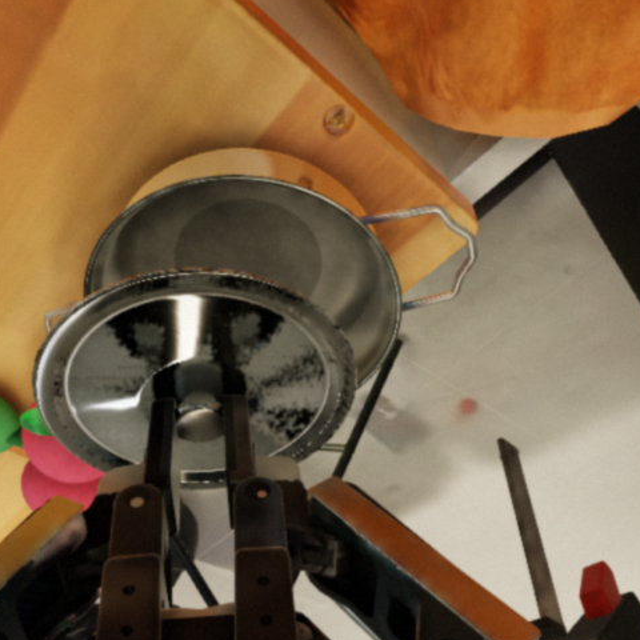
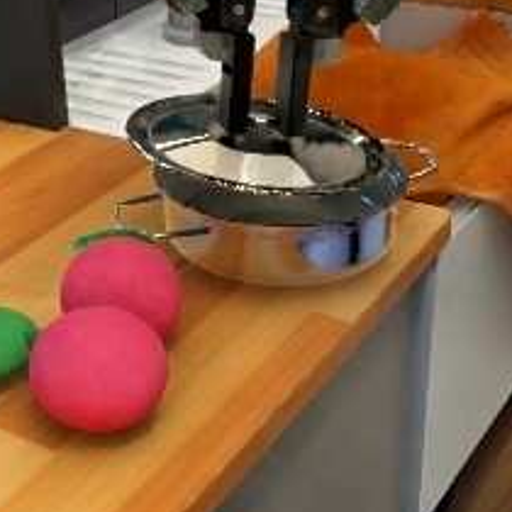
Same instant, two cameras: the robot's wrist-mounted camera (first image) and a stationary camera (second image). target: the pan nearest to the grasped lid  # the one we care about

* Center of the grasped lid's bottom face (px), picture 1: [199, 393]
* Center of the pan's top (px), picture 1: [242, 321]
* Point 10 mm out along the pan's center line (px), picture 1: [240, 342]
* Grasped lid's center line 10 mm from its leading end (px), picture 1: [200, 417]
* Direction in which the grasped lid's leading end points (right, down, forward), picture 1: [-0.09, -0.73, 0.68]
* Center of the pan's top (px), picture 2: [278, 170]
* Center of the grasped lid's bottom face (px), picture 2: [254, 145]
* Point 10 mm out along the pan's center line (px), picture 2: [278, 147]
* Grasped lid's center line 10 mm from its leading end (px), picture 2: [257, 120]
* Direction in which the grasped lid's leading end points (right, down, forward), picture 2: [-0.06, 0.93, 0.36]
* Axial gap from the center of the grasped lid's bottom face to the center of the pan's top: 17.9 mm
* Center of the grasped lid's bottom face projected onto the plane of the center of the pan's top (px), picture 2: [254, 187]
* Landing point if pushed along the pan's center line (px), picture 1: [205, 353]
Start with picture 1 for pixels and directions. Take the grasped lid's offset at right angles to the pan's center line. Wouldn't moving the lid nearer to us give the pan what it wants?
Yes
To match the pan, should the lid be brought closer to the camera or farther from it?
Closer
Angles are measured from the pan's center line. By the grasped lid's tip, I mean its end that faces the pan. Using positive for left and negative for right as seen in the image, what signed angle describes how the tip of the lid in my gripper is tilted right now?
7°
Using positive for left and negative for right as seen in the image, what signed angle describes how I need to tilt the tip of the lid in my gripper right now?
-7°
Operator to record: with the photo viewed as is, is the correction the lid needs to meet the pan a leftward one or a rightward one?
Rightward
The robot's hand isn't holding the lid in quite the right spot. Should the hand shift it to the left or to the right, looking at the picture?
It should shift it to the right.
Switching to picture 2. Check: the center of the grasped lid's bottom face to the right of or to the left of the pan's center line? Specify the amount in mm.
Left, 9.3 mm
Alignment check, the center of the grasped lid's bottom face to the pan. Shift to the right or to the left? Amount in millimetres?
Right, 9.3 mm
